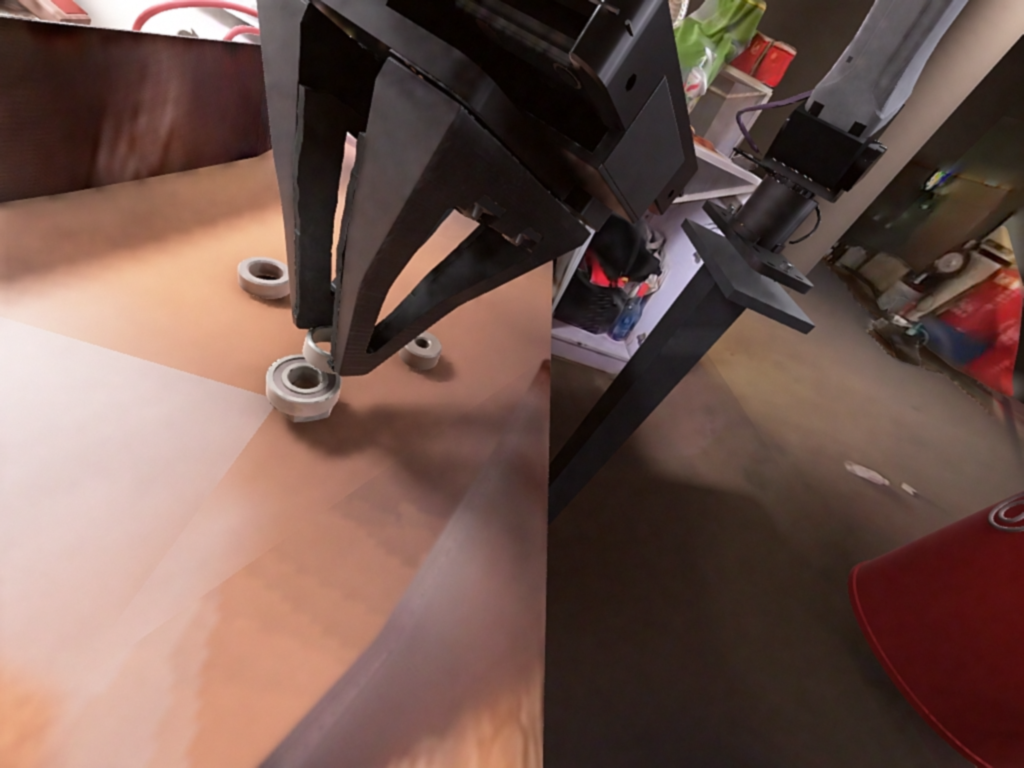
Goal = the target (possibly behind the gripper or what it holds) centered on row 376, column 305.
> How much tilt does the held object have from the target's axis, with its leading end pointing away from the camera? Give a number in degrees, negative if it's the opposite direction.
-5

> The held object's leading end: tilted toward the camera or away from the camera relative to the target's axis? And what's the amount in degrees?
5 degrees toward

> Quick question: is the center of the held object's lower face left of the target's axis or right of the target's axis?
Right

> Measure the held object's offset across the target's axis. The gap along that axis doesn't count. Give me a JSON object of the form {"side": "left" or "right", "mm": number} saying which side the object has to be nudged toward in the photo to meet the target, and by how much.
{"side": "left", "mm": 7.0}

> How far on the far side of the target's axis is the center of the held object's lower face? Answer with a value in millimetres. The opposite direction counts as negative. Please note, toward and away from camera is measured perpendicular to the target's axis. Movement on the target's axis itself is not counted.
+4.5

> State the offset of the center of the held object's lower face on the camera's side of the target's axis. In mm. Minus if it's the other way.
-4.5

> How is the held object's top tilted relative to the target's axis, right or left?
Right

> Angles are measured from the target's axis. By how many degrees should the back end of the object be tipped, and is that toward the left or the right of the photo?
7°, toward the left.
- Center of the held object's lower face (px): [331, 357]
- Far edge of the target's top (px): [308, 353]
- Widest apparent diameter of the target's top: 76 px
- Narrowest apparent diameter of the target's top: 48 px
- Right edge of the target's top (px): [342, 380]
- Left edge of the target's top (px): [266, 372]
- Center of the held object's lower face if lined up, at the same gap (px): [306, 363]
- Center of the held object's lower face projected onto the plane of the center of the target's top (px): [330, 369]
